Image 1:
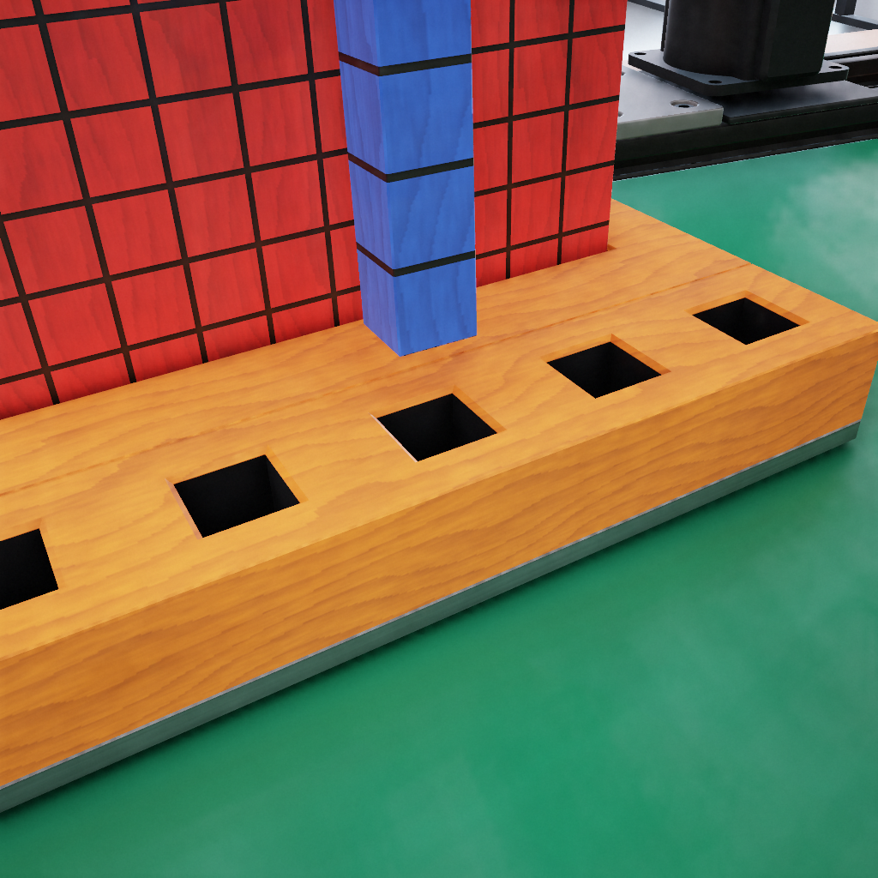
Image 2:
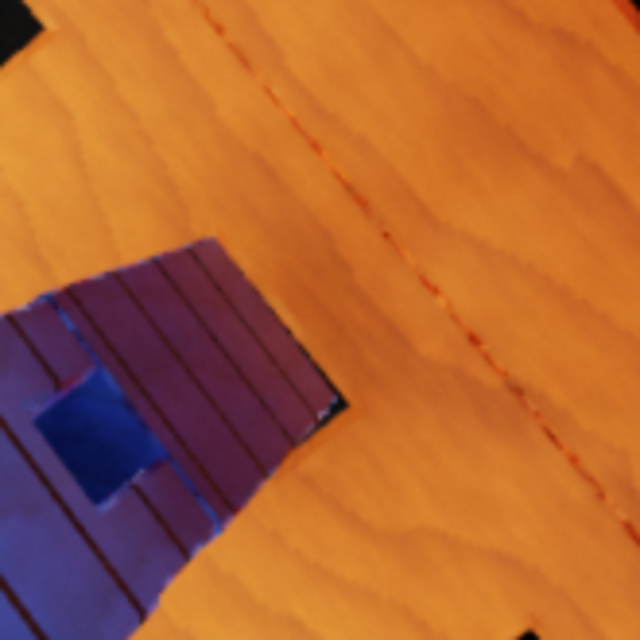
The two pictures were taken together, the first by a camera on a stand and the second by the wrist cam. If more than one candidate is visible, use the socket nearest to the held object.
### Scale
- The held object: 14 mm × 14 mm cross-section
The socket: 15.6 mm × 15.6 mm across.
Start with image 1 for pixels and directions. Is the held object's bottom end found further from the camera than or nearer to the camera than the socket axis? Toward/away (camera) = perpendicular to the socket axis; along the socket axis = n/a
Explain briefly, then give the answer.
Leading end at (419, 330), socket at (436, 420)
Gap along the axis ≈ 16.1 mm
Pushed straight in, it lands at (423, 412)
Its miss has a component of 8.5 px further from the camera
Scale that way ≈ 3.18 px/mm
Offset = 8.5 / 3.18 = 2.7 mm
Answer: Further

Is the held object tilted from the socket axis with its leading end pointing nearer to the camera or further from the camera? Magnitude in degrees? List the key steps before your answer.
If it were straight, the held object would be seen about 62° from end-on
It's seen about 64° from end-on
Its back end leans 64 - 62 = 2° further from the camera, so its leading end points nearer to the camera
Answer: 2° nearer

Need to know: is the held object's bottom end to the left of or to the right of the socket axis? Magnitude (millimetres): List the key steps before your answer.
Leading end at (419, 330), socket at (436, 420)
Gap along the axis ≈ 16.1 mm
Pushed straight in, it lands at (423, 412)
Its miss has a component of 12.5 px to the left
Scale that way ≈ 5.8 px/mm
Offset = 12.5 / 5.8 = 2.2 mm
Answer: 2.2 mm left

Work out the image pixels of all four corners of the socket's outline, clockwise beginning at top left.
(372, 412), (453, 386), (502, 429), (416, 459)

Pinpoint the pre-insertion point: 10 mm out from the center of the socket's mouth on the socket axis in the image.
(434, 370)

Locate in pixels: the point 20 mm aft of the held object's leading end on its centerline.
(412, 211)

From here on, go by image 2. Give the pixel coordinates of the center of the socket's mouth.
(202, 388)

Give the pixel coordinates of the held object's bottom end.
(195, 377)

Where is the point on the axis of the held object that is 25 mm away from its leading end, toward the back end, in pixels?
(137, 416)

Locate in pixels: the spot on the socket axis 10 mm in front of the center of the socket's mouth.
(179, 404)

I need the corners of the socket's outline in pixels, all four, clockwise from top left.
(49, 370), (216, 233), (358, 408), (187, 543)

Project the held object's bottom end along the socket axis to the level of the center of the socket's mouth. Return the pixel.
(231, 353)

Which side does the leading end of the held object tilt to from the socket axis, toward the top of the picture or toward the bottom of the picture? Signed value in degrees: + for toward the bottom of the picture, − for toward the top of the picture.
1
